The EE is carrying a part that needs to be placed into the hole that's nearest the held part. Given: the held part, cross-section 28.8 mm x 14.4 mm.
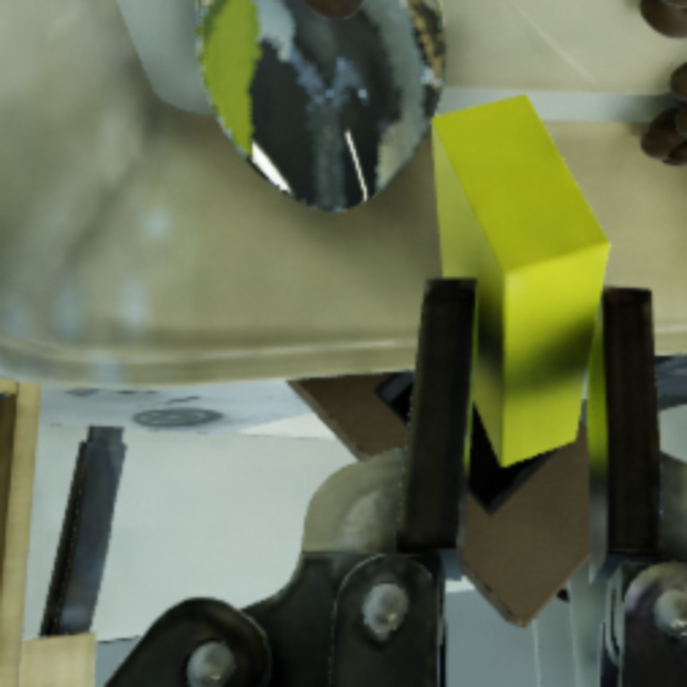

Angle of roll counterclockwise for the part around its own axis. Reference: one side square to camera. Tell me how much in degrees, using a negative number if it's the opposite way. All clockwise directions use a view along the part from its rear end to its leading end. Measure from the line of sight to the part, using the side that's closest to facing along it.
23

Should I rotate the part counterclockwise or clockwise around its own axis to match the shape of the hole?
counterclockwise

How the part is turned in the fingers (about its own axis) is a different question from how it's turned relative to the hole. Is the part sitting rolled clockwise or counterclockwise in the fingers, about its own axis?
counterclockwise

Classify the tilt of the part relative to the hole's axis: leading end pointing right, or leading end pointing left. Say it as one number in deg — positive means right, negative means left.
7

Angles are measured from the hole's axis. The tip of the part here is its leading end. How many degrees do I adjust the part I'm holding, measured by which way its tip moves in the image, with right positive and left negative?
-7°

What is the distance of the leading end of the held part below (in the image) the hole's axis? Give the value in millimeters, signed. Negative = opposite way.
-2

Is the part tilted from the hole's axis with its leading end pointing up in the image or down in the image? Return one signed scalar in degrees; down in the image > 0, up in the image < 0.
17

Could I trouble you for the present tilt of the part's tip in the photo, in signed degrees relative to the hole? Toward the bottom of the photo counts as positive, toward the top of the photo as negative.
+17°
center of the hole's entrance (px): (467, 419)
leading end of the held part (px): (509, 387)
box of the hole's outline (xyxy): [380, 334, 552, 509]
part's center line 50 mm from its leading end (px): (515, 216)
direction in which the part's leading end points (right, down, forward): [-0.07, 0.58, 0.81]
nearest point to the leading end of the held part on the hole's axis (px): (481, 394)
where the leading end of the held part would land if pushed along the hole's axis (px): (491, 412)
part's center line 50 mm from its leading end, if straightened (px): (560, 315)
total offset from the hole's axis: 5 mm
